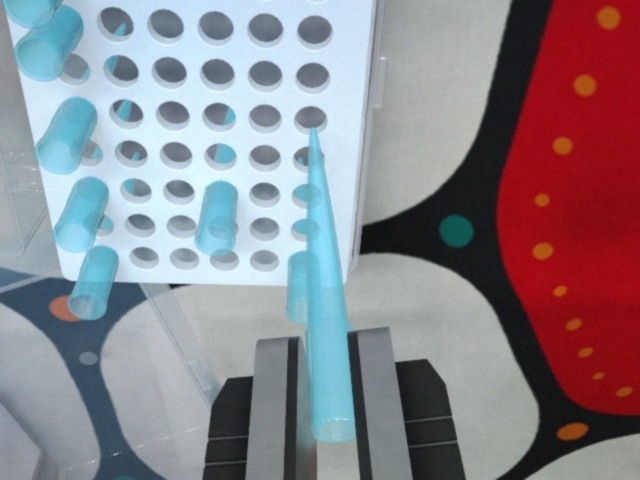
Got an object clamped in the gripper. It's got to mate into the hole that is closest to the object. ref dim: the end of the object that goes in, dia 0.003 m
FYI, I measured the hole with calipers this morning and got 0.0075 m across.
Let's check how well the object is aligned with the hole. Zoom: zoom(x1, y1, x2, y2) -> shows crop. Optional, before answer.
zoom(240, 20, 420, 200)
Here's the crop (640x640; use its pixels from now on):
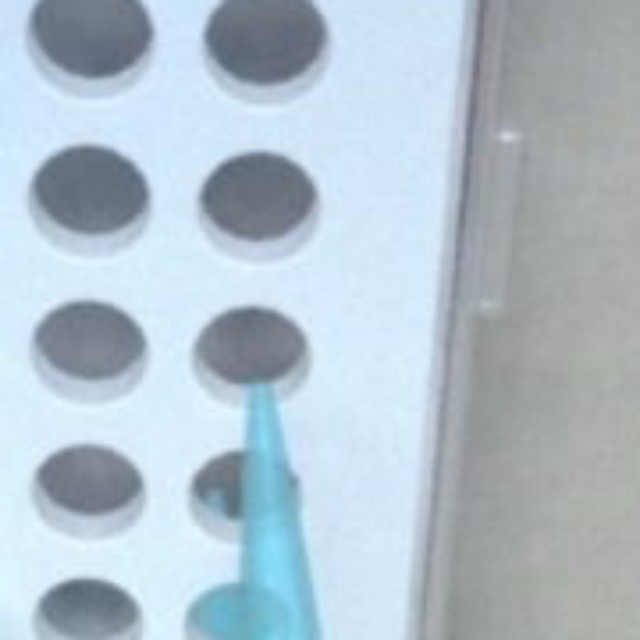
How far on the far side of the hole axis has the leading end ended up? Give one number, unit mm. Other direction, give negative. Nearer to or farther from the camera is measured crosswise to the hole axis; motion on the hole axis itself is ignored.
-1.8
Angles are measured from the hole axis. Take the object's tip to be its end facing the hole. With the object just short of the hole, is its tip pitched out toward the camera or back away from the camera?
Out toward the camera
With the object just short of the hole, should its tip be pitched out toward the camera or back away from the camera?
Back away from the camera
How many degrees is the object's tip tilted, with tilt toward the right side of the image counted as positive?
-2°
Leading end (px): (260, 388)
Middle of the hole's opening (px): (251, 361)
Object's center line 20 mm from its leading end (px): (278, 627)
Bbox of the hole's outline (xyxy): [193, 308, 309, 412]
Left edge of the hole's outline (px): (193, 362)
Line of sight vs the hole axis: 28°
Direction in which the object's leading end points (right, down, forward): [-0.06, -0.78, 0.62]
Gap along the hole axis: 7.1 mm
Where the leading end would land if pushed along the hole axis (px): (258, 336)
